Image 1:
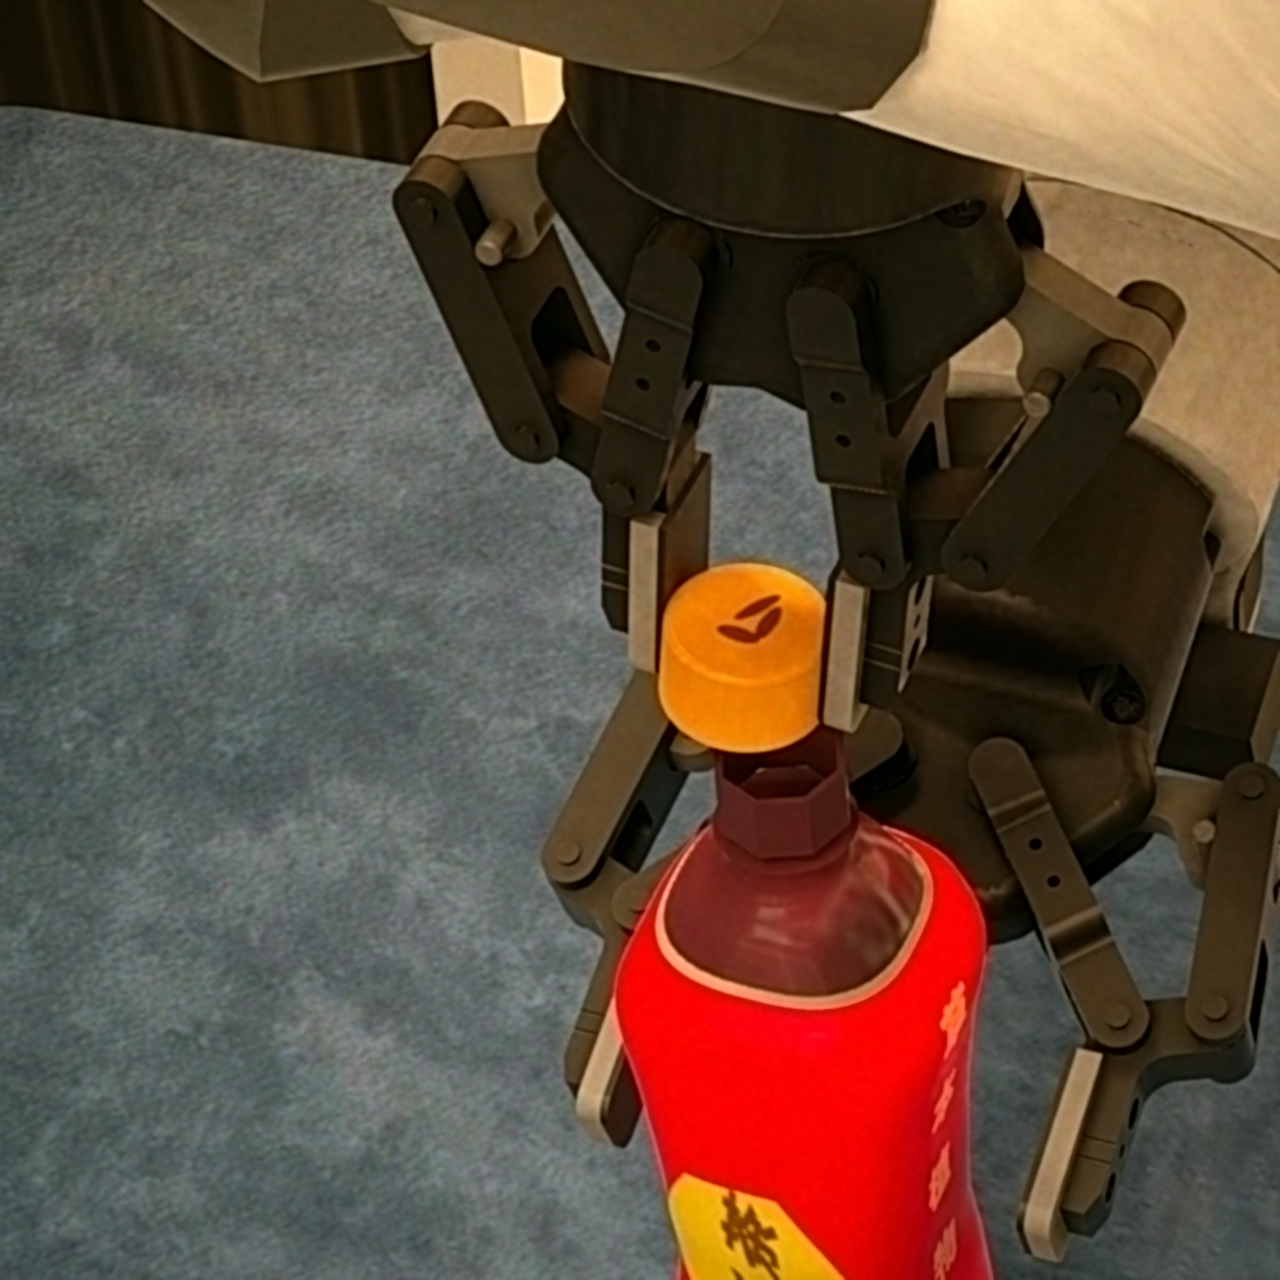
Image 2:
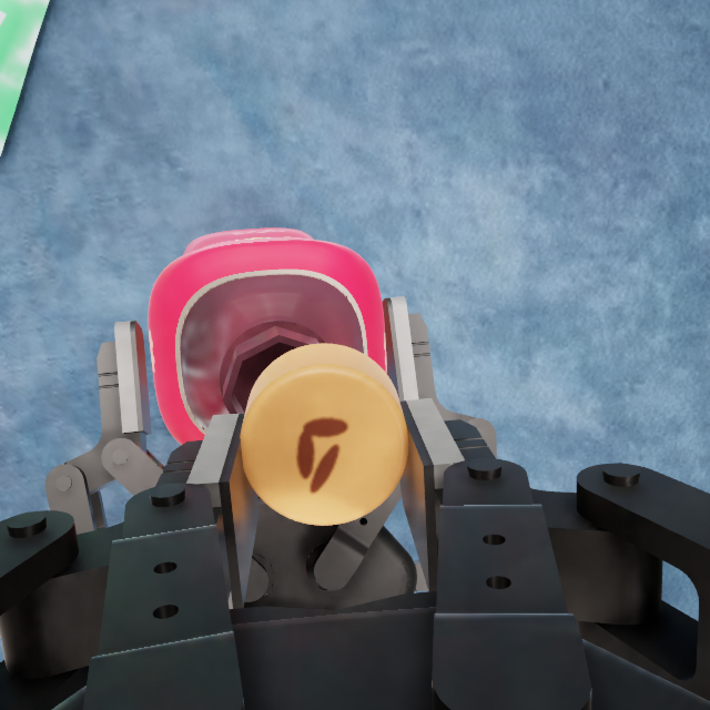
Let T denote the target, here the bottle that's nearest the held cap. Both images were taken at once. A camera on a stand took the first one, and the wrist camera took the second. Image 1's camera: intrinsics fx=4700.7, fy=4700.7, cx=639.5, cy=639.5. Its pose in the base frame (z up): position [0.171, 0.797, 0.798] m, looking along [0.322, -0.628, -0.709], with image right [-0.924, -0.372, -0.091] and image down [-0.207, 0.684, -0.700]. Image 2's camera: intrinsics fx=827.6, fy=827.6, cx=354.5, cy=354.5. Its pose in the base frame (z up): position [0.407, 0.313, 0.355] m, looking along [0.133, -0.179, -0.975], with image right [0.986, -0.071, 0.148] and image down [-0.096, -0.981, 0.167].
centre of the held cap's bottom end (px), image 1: (744, 691)
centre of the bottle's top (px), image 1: (779, 755)
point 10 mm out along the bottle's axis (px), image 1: (775, 717)
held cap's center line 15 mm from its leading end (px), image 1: (747, 631)
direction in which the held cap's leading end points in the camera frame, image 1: [-0.03, 0.70, 0.71]
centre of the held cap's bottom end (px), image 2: (323, 418)
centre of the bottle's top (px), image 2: (283, 394)
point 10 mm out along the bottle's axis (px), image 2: (286, 405)
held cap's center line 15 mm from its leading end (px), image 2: (324, 443)
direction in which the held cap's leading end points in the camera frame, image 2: [-0.04, -0.22, 0.98]
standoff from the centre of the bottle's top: 11.6 mm
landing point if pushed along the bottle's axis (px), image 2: (317, 405)
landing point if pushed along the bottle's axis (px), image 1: (749, 736)
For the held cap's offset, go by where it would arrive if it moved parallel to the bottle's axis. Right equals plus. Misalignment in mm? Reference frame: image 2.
7.1 mm
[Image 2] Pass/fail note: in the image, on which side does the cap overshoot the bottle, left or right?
Right
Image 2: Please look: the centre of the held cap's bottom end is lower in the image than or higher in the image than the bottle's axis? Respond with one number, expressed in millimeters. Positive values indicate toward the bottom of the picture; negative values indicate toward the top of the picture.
+2.5
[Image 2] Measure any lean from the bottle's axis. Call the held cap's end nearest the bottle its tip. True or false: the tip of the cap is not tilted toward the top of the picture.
False
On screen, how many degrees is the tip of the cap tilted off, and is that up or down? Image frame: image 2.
3°, up
